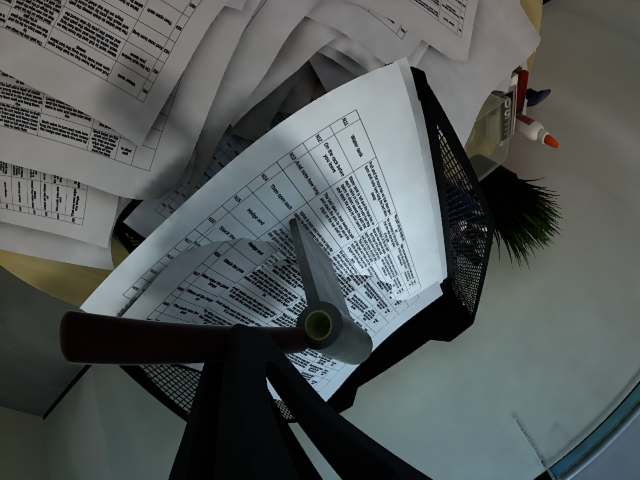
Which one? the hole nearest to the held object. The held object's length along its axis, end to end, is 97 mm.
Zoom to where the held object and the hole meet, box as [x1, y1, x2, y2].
[230, 280, 330, 380]
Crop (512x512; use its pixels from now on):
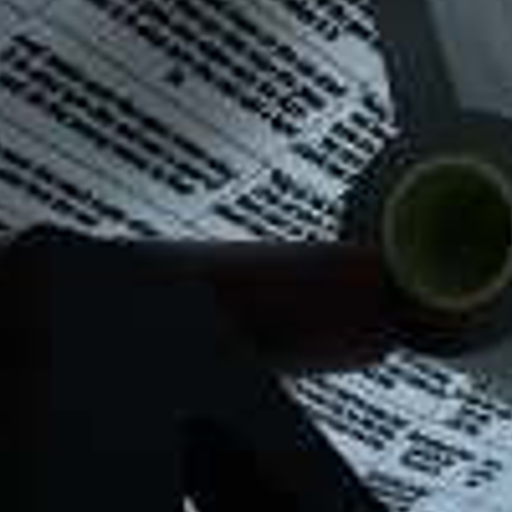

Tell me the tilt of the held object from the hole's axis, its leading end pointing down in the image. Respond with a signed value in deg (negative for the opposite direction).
-15

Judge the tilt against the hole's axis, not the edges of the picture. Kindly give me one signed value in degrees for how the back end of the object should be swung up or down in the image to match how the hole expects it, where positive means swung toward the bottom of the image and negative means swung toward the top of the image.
-15°

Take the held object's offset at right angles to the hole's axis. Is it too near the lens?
No

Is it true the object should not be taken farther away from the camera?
Yes

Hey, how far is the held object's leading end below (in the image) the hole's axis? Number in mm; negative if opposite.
9.6

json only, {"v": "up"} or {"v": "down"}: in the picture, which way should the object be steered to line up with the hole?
{"v": "up"}

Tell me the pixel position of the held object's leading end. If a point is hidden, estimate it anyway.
(356, 304)

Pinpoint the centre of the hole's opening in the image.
(451, 230)

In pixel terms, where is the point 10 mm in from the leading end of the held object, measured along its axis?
(292, 309)

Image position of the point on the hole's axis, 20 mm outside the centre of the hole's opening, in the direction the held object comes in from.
(344, 164)

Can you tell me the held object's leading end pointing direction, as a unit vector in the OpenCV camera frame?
[0.46, 0.24, 0.85]

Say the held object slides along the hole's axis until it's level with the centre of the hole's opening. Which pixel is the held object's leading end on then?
(362, 307)

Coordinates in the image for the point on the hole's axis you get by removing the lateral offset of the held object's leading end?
(446, 227)
